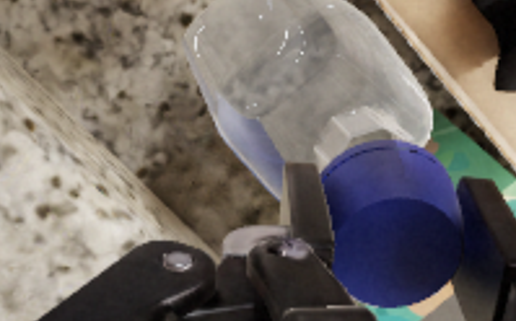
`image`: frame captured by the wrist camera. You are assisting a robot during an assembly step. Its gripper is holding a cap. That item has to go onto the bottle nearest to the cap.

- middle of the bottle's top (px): (375, 169)
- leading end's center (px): (380, 203)
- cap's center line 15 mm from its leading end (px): (391, 237)
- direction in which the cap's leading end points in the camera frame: [0.02, -0.41, 0.91]
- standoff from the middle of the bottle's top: 39 mm
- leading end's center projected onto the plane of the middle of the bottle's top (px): (332, 148)
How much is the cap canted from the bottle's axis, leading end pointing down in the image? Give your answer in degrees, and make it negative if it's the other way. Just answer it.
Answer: -5
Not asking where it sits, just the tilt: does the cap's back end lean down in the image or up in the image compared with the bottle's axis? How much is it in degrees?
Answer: 5° down
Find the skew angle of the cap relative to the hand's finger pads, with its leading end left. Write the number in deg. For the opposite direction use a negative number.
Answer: 1
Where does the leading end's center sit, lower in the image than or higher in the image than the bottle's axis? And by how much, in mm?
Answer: 6 mm higher
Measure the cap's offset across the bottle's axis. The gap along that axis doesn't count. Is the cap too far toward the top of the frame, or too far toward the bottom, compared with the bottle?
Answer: Too far toward the top
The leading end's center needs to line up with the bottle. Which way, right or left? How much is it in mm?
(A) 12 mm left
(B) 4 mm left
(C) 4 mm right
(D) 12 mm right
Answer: D
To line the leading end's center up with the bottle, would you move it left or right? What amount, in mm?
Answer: 12 mm right
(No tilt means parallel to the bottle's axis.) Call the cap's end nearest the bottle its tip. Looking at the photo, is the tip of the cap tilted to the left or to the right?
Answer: To the right.
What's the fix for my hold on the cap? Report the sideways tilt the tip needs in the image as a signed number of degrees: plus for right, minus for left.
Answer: -10°
